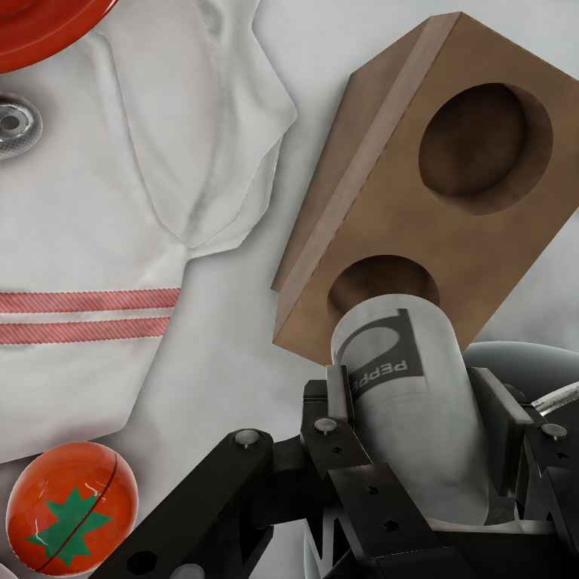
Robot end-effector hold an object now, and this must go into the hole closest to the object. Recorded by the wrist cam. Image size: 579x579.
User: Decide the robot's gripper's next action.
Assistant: Swing the object's tail end 4° closer to the camera, pivoting on its leading end. Then slide it straight in.
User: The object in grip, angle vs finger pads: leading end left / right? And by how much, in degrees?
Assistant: 0°
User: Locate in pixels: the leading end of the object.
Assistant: (391, 345)
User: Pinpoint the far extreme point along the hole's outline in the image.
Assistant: (393, 351)
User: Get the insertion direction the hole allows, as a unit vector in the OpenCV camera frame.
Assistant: [0.05, -0.45, 0.89]
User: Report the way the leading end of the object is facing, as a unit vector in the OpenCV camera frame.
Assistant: [0.04, -0.51, 0.86]
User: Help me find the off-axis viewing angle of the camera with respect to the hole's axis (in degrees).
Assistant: 30
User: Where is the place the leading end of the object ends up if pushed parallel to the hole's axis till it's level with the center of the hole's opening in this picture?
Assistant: (382, 306)
